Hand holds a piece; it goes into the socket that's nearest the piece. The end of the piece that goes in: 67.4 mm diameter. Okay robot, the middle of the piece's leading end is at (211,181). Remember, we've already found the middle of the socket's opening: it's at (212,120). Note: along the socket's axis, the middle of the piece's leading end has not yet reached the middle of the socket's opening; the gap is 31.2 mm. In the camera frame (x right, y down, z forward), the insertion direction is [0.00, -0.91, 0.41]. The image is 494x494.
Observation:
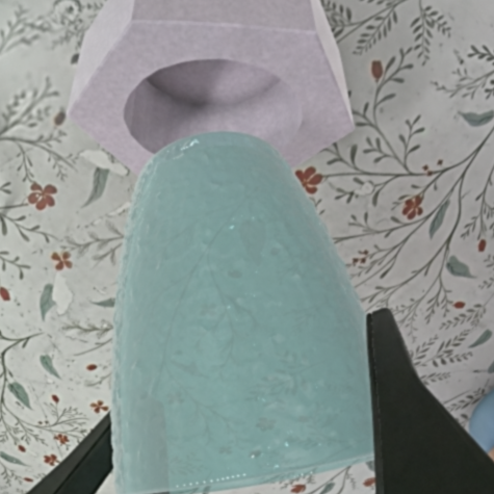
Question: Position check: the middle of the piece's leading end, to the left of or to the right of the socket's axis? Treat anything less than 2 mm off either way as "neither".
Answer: neither
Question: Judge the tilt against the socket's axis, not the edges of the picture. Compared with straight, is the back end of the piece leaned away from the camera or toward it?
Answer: Toward the camera
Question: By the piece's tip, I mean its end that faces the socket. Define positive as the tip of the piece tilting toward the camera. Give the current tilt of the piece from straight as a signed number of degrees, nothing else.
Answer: -7
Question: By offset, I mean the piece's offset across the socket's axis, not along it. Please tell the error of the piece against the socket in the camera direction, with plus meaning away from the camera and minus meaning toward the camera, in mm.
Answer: -6.4 mm
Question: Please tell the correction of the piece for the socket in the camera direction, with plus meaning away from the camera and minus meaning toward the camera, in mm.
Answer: +6.4 mm
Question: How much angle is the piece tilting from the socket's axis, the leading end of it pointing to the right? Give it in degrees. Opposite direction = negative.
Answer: -8
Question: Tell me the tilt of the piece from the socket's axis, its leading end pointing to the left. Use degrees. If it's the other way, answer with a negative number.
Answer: 8
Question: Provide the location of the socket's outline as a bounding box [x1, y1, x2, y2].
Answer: [124, 58, 301, 167]
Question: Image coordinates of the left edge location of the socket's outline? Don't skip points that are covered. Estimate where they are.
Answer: (124,121)
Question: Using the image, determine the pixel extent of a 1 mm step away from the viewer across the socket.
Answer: 1.5
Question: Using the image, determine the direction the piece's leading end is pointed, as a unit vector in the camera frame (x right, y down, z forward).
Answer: [-0.14, -0.85, 0.51]
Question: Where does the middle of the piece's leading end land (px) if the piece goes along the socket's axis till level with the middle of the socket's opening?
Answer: (212,110)
